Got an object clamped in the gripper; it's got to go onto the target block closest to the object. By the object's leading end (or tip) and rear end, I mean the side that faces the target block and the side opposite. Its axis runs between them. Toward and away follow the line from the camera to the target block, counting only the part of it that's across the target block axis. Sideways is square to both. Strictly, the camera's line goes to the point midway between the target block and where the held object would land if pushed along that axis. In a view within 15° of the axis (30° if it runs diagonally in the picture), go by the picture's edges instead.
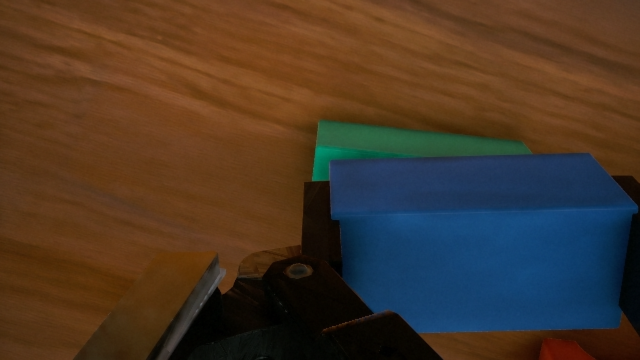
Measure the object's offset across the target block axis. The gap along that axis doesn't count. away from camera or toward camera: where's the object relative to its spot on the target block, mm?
toward camera, 4 mm
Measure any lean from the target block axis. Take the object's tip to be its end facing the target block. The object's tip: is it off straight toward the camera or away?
Toward, by 5.6°.
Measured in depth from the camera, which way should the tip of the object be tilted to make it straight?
Away from the camera
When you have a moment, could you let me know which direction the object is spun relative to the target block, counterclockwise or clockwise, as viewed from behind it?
Counterclockwise
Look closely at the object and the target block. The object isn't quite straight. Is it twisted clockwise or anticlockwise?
anticlockwise
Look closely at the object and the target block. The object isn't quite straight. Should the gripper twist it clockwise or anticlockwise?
clockwise
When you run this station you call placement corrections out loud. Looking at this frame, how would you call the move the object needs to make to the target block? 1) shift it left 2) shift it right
1
